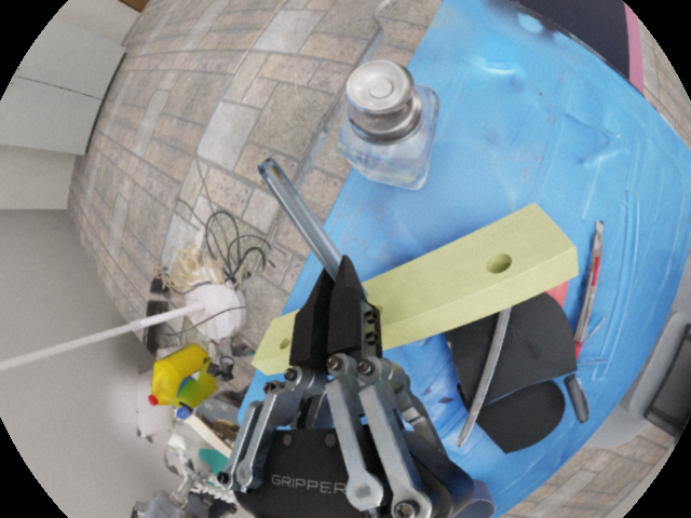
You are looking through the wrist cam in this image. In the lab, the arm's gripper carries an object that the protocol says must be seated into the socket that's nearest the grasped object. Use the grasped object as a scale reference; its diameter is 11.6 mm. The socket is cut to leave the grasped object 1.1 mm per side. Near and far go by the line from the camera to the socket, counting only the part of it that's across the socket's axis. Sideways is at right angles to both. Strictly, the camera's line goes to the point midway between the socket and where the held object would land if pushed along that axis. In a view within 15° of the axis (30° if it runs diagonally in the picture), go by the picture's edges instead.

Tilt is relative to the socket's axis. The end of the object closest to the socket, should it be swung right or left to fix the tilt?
It should be swung right.

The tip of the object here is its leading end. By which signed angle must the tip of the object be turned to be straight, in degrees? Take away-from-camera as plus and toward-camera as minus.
+7.0°

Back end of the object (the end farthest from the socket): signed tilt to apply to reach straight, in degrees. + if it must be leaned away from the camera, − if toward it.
-7.0°

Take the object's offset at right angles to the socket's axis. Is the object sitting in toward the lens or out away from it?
out

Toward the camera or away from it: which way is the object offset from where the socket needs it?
Away

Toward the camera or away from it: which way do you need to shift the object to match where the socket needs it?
Toward
